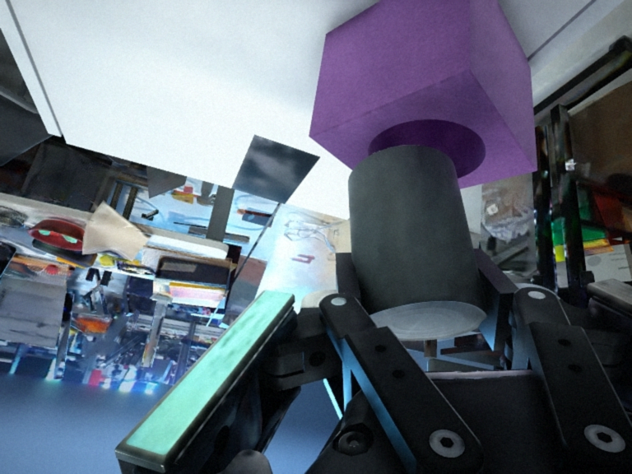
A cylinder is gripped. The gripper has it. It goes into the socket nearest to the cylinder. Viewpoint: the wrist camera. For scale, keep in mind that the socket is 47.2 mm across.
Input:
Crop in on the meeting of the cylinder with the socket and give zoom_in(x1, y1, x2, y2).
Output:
zoom_in(230, 50, 600, 420)
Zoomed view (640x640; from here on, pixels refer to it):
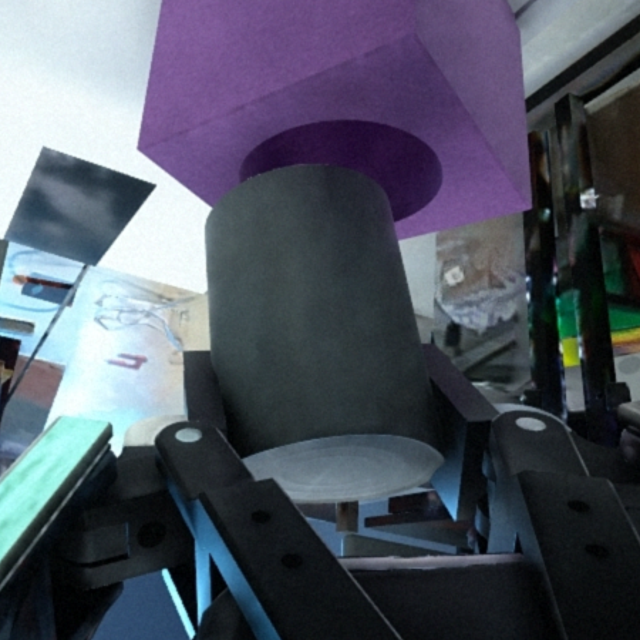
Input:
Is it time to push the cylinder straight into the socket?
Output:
No. Tilt the cylinder's tail end 10 deg left and 6 deg to the far side, pivoting on its leading end. Shift the cylinder 9 mm right. Then push it straight in.
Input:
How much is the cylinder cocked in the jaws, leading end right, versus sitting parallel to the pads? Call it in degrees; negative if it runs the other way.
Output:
0
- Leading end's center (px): (295, 223)
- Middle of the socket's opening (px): (337, 182)
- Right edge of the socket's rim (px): (442, 184)
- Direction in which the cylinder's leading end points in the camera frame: [-0.02, -0.87, 0.50]
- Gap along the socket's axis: 12 mm
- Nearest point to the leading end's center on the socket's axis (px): (335, 223)
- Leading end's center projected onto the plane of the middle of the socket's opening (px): (298, 182)
